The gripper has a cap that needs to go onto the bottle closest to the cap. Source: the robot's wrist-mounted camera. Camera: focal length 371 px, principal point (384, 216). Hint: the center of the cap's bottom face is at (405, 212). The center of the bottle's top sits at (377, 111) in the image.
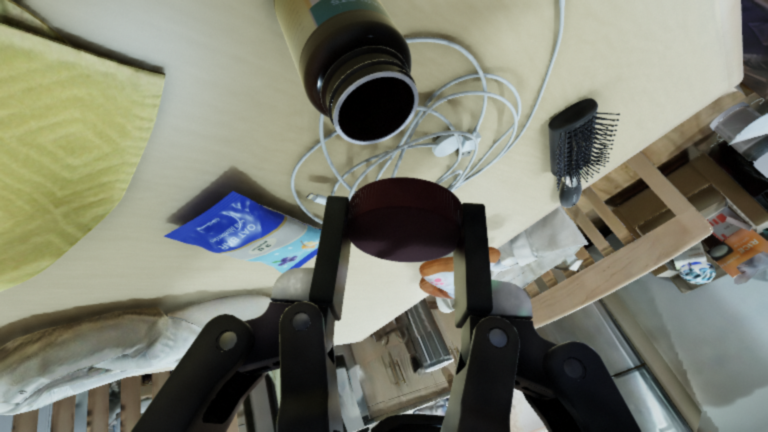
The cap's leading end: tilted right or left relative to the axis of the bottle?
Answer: Right
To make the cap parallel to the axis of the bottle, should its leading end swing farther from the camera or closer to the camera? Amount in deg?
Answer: Closer, 9 degrees
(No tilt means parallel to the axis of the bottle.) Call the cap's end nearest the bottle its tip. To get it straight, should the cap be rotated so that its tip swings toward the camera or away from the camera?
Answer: Toward the camera
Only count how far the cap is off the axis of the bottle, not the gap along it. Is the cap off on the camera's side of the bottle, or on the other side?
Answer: the other side
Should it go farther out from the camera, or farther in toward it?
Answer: Farther in toward the camera, 10.1 mm.
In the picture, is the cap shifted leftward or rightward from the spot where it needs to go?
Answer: It's shifted leftward.
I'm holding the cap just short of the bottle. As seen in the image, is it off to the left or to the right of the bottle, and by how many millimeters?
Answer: To the left, 7.0 mm
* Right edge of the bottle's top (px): (418, 90)
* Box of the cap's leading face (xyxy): [348, 176, 463, 239]
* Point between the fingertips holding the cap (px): (405, 211)
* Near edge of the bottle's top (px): (362, 78)
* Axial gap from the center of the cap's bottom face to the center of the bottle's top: 39.9 mm
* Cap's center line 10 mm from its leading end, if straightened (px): (415, 235)
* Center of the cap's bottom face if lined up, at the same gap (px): (417, 190)
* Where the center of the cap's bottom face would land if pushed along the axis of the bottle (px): (369, 135)
